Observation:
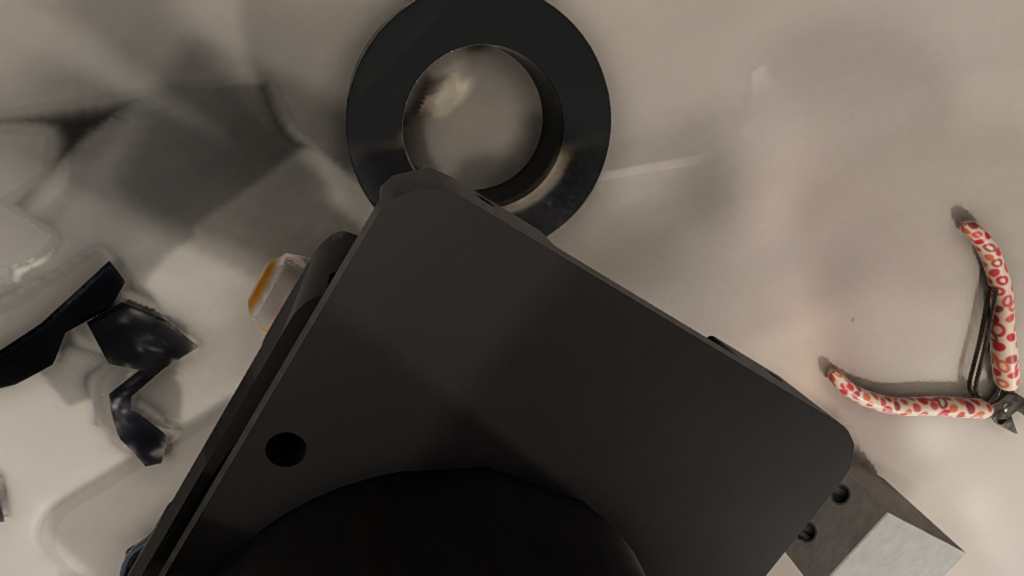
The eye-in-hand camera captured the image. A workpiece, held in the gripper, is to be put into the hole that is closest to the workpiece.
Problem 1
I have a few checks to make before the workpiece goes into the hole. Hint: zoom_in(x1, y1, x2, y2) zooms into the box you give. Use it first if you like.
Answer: zoom_in(760, 476, 860, 576)
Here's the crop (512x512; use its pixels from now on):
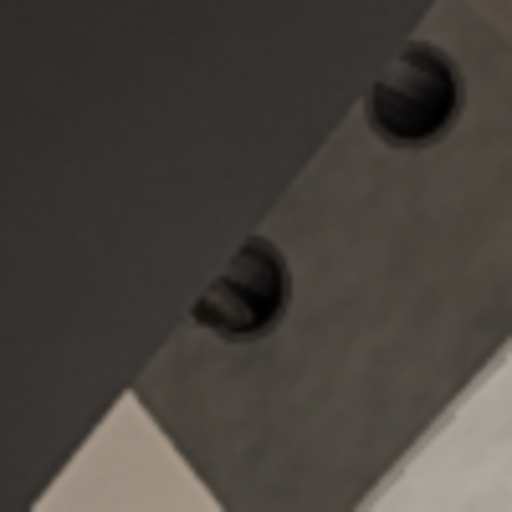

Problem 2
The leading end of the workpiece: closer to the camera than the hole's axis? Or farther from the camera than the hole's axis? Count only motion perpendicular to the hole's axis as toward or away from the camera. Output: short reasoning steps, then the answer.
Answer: Leading end at [244, 317], hole at [243, 288]
Gap along the axis ≈ 3.0 mm
Pushed straight in, it lands at [272, 330]
Its miss has a component of 42.2 px closer to the camera
Scale that way ≈ 13.03 px/mm
Offset = 42.2 / 13.03 = 3.2 mm
So: closer

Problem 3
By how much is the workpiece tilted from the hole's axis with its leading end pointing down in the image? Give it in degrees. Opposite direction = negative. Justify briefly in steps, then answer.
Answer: Leading end at [244, 317]
10 mm back along its center line: [149, 273]
If it were straight, that would be at [149, 274]
The difference has a component of 0.4 px up in the image
At about 15.06 px/mm, that's 0.4 / 15.06 = 0.0 mm
Its rear end leans asin(0.0 / 10) = 0° that way
So: 0

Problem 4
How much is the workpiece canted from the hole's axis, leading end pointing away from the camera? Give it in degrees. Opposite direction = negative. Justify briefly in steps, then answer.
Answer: Leading end at [244, 317]
10 mm back along its center line: [149, 273]
If it were straight, that would be at [149, 274]
The difference has a component of 0.3 px closer to the camera
At about 12.96 px/mm, that's 0.3 / 12.96 = 0.0 mm
Its rear end leans asin(0.0 / 10) = 0° that way
So: 0
